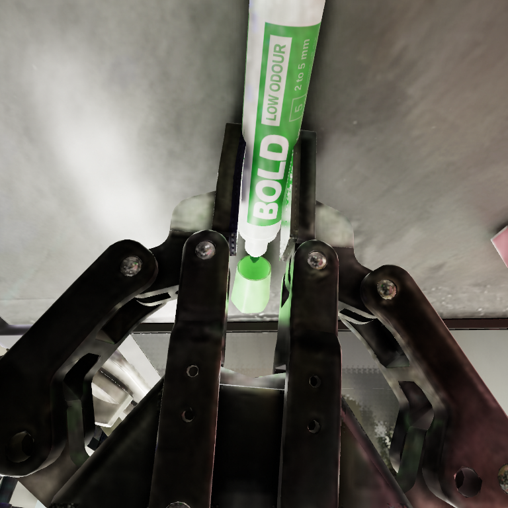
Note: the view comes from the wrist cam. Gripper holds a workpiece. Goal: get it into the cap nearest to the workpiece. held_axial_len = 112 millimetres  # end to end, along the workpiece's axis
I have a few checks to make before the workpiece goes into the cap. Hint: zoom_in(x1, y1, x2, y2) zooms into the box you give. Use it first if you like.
zoom_in(230, 210, 330, 310)
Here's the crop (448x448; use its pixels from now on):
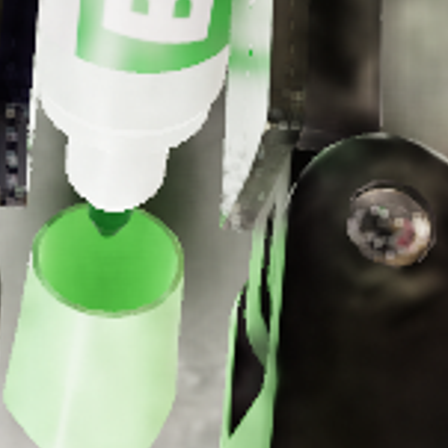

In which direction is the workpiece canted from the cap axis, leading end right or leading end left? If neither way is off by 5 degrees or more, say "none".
none

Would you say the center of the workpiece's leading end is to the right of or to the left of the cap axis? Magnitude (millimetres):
Left, 0.4 mm

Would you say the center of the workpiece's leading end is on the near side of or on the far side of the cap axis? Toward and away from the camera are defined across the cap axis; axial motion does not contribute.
Far side

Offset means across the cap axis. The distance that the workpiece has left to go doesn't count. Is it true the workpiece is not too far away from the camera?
No

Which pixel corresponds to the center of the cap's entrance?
(108, 257)

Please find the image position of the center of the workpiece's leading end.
(107, 232)

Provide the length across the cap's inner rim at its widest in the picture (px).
139 px

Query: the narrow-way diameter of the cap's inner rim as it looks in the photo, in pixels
105 px

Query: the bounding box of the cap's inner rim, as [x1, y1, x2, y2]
[38, 205, 177, 312]

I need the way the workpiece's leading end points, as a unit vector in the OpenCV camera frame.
[-0.08, 0.67, 0.74]

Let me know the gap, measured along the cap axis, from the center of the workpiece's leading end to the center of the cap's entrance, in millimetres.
1.6 mm
